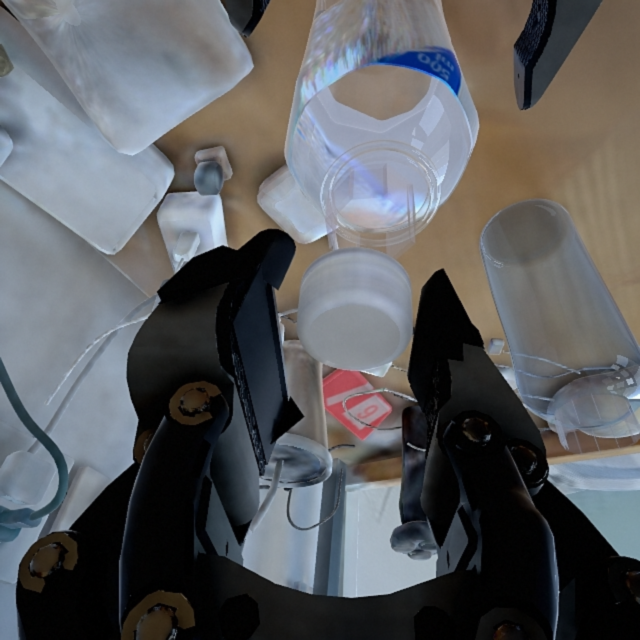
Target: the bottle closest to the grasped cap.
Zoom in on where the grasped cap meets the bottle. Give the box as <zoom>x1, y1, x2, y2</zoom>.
<zoom>240, 140, 470, 370</zoom>
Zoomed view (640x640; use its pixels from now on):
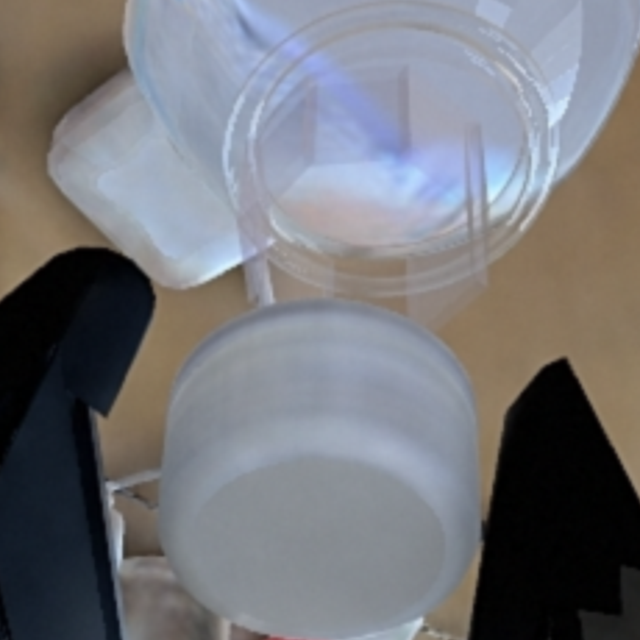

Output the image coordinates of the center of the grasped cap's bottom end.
(321, 417)

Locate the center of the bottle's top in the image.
(363, 255)

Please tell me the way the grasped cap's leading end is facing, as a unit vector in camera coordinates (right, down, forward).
[0.07, -0.72, 0.69]

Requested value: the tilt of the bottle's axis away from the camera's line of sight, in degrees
36.5°

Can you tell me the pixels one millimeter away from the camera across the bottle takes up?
8.8

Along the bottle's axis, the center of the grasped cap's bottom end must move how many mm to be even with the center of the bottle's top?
6.7 mm

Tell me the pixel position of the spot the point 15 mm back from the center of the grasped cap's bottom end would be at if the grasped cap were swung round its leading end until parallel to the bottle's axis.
(316, 531)

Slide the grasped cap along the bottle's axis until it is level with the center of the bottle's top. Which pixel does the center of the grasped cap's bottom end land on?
(322, 371)

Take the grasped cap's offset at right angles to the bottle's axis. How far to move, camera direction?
14.4 mm toward the camera.

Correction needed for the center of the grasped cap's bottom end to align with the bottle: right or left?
right

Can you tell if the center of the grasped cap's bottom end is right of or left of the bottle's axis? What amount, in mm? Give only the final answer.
left, 3.7 mm
